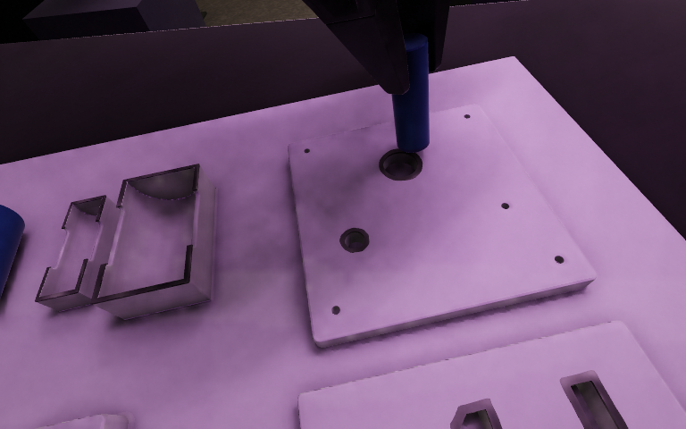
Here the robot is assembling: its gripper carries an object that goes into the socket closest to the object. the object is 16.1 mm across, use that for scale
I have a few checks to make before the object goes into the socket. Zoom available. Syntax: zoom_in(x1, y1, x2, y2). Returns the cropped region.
zoom_in(320, 0, 530, 210)
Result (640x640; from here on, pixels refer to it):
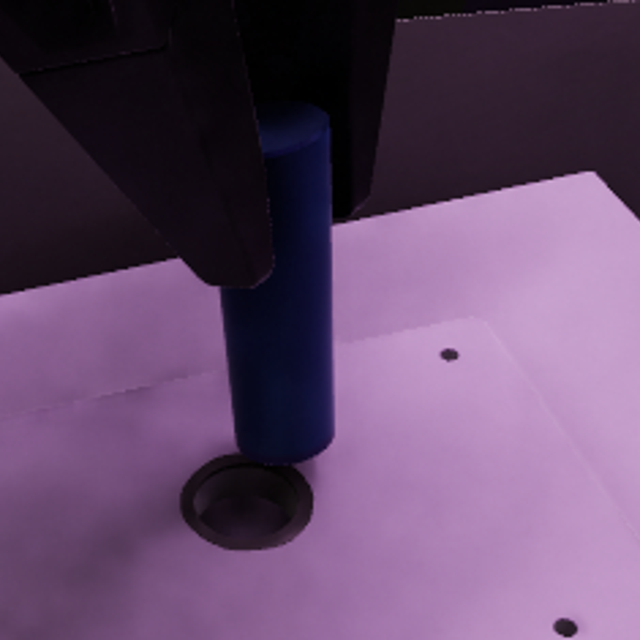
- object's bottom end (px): [284, 436]
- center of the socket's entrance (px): [245, 500]
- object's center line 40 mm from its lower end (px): [269, 198]
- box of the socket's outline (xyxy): [194, 463, 298, 538]
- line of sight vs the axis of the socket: 43 degrees
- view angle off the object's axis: 52 degrees
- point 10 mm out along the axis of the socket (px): [248, 456]
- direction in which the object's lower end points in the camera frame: [0.21, 0.65, 0.73]
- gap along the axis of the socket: 7 mm
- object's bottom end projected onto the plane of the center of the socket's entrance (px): [282, 465]
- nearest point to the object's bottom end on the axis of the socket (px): [247, 471]
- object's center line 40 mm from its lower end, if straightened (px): [305, 211]

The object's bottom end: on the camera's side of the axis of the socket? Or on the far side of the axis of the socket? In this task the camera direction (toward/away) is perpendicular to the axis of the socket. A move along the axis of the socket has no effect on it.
far side

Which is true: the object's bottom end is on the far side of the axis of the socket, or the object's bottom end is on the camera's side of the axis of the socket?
far side

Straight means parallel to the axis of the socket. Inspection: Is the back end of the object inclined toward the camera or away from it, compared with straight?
The back end is inclined 6° away from the camera.

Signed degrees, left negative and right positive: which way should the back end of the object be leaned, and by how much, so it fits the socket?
+7°

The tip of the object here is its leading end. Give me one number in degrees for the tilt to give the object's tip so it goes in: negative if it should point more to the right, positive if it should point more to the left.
+7°
